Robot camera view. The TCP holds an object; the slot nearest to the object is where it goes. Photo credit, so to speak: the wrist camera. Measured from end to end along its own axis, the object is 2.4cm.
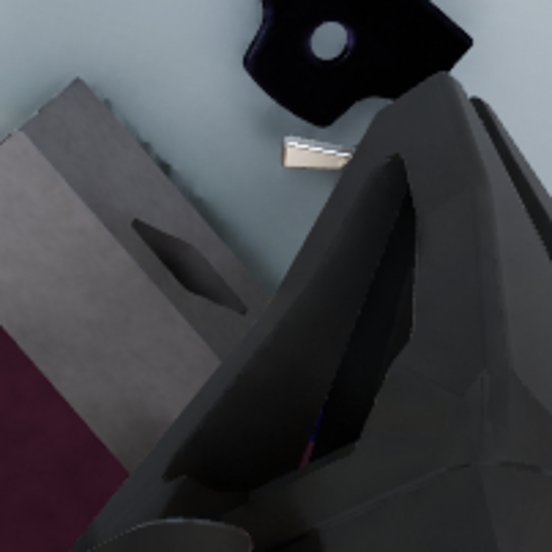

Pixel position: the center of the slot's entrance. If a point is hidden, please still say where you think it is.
[190, 267]

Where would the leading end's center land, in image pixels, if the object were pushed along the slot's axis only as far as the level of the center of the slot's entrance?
[203, 289]

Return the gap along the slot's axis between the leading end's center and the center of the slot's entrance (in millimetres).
27.6

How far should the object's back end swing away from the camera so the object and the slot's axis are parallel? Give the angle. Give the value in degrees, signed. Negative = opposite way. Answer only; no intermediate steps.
+5

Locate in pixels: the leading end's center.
[327, 199]

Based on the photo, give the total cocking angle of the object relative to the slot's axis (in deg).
5
